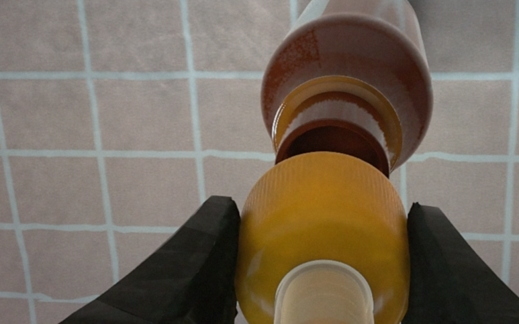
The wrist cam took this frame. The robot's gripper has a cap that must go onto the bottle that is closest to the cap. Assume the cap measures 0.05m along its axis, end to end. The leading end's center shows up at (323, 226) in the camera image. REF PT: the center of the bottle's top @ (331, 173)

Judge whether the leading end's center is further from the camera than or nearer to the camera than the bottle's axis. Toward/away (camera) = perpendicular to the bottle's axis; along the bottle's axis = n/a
Further

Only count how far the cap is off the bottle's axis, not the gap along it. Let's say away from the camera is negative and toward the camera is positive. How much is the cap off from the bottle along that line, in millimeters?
-5.3 mm

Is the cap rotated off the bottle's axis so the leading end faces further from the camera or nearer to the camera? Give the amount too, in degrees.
0°

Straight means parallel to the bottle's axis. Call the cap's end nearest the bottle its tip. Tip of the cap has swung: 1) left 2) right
1
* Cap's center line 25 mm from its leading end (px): (320, 313)
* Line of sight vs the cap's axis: 31°
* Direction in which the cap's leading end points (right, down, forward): [0.00, -0.27, 0.96]
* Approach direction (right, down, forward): [0.08, -0.26, 0.96]
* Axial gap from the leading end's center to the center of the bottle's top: 12.6 mm
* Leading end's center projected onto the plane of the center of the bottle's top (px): (329, 195)
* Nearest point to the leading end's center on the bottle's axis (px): (325, 201)
